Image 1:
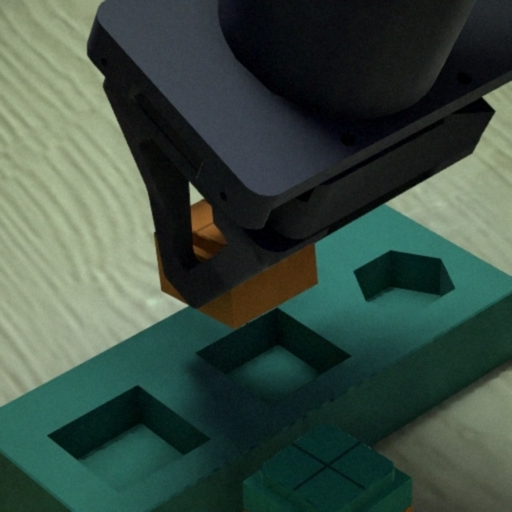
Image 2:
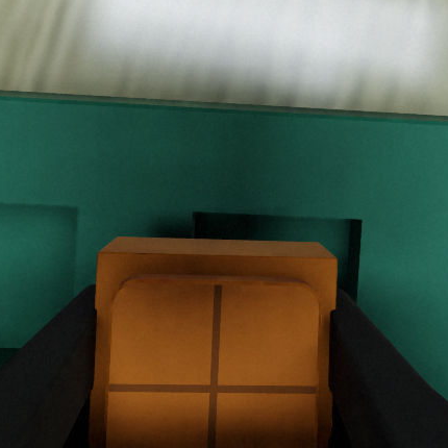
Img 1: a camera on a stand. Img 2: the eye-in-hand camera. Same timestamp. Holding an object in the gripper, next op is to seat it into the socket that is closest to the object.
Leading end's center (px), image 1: (239, 287)
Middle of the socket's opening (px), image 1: (273, 354)
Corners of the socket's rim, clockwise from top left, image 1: (194, 353), (277, 307), (352, 356), (269, 405)
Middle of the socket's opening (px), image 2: (273, 299)
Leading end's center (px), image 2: (214, 342)
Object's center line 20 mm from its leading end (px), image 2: (214, 379)
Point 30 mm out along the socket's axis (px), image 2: (282, 356)
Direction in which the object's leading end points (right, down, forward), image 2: [-0.10, 0.05, 0.99]
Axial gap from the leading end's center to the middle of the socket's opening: 29.1 mm
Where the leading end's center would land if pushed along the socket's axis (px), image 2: (218, 290)
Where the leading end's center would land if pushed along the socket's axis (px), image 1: (242, 367)

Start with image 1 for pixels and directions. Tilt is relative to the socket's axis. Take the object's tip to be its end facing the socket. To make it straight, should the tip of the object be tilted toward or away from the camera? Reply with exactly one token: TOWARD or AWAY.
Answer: AWAY

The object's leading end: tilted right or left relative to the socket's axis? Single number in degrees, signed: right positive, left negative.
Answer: 3

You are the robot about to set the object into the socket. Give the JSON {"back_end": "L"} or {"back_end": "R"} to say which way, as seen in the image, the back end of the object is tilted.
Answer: {"back_end": "L"}

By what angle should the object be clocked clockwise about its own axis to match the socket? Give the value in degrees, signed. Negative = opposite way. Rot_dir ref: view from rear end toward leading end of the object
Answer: 1

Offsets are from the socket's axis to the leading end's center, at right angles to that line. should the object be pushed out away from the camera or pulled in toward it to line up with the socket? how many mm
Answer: pushed out away from the camera, 5.7 mm

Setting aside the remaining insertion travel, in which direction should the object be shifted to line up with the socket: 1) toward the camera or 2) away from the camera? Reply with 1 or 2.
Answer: 2

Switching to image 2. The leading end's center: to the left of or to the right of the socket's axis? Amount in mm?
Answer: Left, 10.4 mm

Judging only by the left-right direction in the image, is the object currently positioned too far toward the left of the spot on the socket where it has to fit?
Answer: Yes
